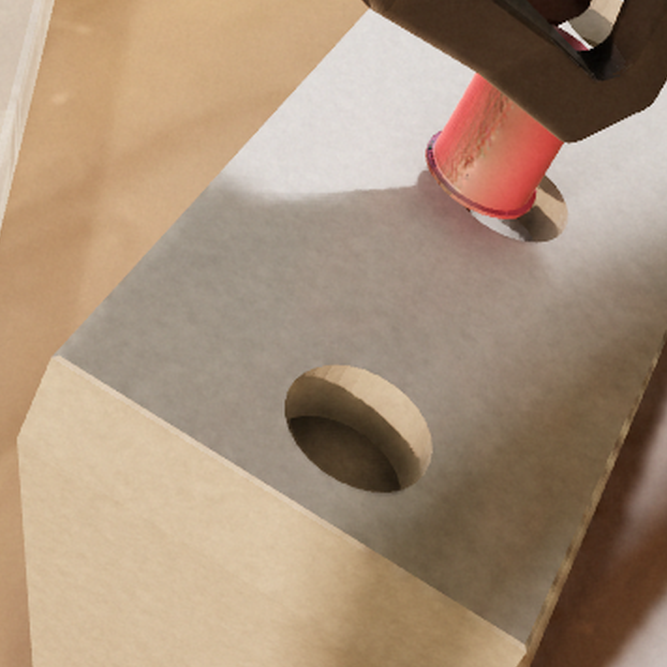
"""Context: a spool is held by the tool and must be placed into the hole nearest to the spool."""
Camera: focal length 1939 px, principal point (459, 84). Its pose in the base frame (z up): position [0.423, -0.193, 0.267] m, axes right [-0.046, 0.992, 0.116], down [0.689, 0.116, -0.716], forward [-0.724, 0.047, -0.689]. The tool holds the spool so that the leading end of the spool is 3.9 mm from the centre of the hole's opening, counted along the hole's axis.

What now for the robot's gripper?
Shift the spool 5.1 mm right and 5.6 mm away from the camera. Then push it straight in.
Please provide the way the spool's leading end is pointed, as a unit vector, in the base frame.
[0.12, -0.29, -0.95]
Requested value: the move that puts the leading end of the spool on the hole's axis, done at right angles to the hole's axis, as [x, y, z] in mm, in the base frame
[-3.5, 6.2, -2.3]
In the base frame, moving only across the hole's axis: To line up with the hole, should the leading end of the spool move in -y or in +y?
+y
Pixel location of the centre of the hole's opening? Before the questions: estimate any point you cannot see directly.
(509, 193)
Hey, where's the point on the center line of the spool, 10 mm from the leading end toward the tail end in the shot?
(508, 127)
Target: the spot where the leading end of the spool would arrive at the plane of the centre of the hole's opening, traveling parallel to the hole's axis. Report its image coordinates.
(468, 195)
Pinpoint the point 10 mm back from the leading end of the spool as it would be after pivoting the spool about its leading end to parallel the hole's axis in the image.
(507, 127)
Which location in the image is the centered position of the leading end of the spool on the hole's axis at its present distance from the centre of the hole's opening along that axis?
(520, 175)
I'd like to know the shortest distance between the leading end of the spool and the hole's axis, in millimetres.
7.5
